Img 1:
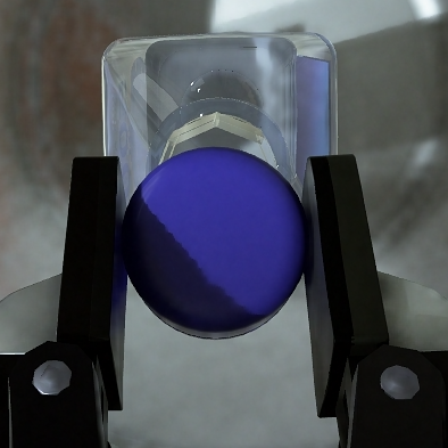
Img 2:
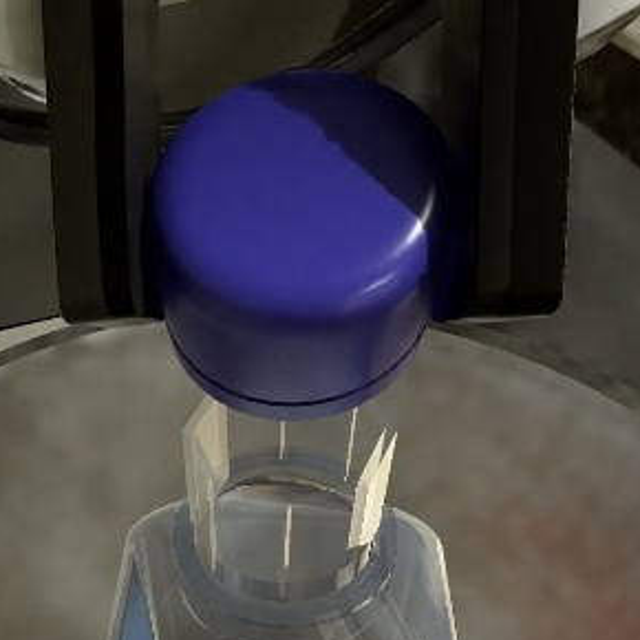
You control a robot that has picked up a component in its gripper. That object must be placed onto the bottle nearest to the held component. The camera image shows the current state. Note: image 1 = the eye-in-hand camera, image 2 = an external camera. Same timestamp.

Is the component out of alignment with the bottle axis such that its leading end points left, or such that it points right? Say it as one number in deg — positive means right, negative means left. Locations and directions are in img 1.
0
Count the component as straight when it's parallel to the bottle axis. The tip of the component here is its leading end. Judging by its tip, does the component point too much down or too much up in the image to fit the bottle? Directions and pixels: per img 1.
down
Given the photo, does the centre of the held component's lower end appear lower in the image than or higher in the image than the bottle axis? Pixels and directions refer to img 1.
lower
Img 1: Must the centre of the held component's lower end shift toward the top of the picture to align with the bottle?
yes
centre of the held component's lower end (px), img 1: (214, 254)
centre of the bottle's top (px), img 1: (216, 186)
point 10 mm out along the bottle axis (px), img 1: (216, 195)
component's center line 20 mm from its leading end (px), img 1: (214, 236)
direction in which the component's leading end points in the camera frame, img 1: [0.05, 0.18, 0.98]
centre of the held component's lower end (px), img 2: (294, 303)
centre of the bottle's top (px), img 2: (287, 430)
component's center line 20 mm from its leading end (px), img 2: (297, 192)
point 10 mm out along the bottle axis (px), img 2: (290, 367)
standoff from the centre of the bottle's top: 11 mm
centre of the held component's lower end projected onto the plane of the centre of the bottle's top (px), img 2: (291, 373)
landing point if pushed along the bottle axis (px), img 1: (215, 240)
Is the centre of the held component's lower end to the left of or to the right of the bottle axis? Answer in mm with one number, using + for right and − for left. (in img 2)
0
